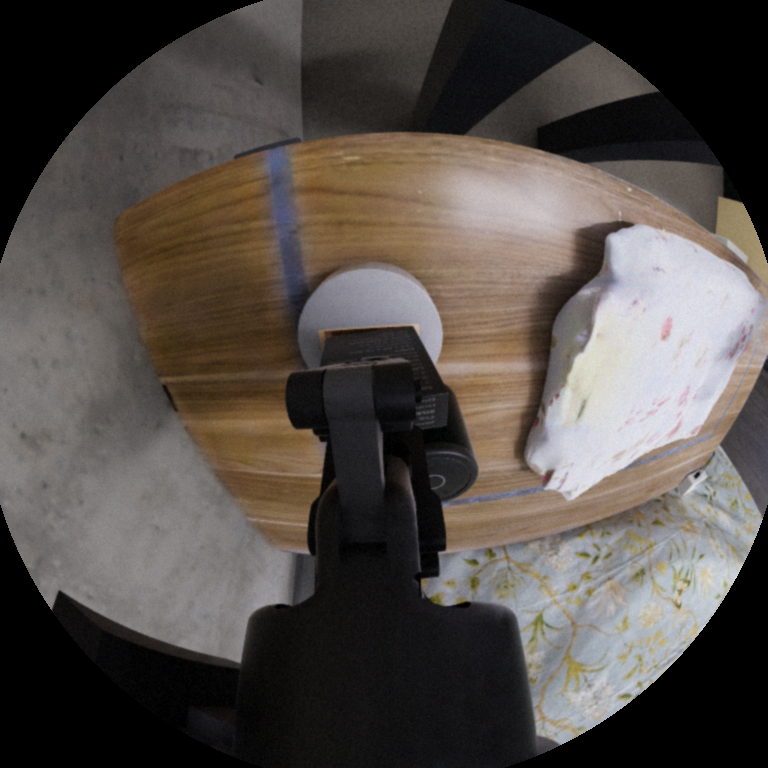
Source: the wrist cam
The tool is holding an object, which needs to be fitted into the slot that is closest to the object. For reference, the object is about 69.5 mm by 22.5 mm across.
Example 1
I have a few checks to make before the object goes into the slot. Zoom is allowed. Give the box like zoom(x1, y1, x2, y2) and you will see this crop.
zoom(310, 260, 480, 430)
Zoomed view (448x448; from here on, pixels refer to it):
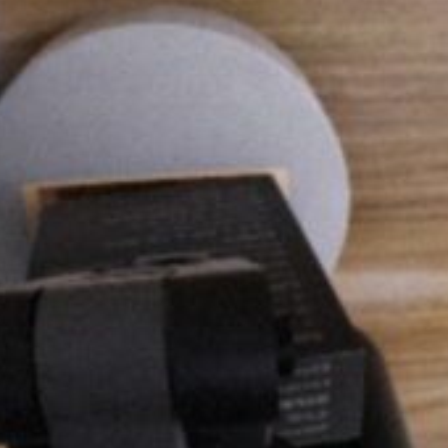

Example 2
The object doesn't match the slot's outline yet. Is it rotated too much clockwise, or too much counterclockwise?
It's rotated too much counterclockwise.

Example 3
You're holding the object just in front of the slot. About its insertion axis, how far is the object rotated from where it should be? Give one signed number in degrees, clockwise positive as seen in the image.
-2°

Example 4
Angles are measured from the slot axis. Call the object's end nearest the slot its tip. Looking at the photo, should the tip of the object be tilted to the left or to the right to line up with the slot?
To the right.

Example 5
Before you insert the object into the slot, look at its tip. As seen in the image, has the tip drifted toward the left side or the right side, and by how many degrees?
The left side, 5 degrees

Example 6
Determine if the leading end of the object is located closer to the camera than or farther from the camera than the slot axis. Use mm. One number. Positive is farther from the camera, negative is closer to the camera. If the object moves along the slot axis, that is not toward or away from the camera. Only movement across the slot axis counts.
-0.3

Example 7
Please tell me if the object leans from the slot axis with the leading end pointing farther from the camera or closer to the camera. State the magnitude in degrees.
Farther, 3 deg

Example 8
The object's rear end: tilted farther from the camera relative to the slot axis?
No

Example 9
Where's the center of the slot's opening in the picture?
(156, 215)

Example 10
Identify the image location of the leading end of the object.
(161, 223)

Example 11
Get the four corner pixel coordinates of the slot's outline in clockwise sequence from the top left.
(36, 188), (272, 173), (272, 244), (49, 257)

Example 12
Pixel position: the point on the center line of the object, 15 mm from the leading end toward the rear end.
(164, 244)

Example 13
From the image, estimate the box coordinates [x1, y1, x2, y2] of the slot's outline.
[36, 173, 272, 257]

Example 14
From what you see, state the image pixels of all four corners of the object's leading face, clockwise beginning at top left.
(40, 204), (273, 174), (276, 242), (54, 271)

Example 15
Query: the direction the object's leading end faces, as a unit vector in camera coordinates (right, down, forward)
[-0.10, -0.54, 0.84]

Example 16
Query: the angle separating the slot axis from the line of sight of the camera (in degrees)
26 deg

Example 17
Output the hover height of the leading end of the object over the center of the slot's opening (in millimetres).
5.2 mm

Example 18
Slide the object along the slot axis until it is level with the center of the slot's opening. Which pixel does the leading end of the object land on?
(162, 215)
